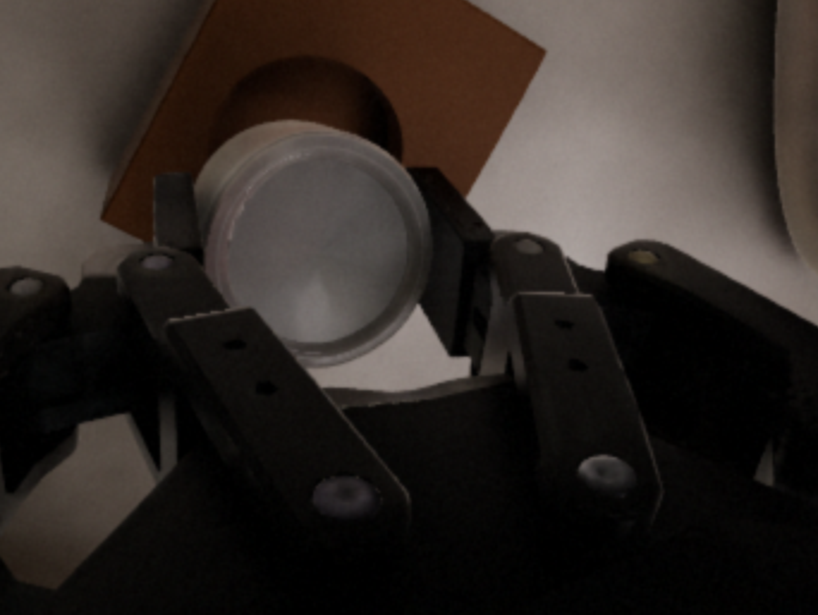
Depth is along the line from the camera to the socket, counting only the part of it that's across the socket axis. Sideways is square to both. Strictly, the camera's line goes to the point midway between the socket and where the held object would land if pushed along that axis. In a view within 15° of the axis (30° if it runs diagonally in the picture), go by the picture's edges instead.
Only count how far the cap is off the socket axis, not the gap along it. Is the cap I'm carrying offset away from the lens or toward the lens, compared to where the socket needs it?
It's offset away from the lens.

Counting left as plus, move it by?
-10.1 mm

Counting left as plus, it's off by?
10.1 mm

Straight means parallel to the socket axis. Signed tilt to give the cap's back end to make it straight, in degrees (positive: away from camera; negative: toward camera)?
+6°

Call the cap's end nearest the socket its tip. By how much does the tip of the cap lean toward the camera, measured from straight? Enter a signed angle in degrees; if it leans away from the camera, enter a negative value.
-6°

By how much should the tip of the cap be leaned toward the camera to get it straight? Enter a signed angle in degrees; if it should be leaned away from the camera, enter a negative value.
6°

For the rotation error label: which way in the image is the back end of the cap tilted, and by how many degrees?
Right, 4°
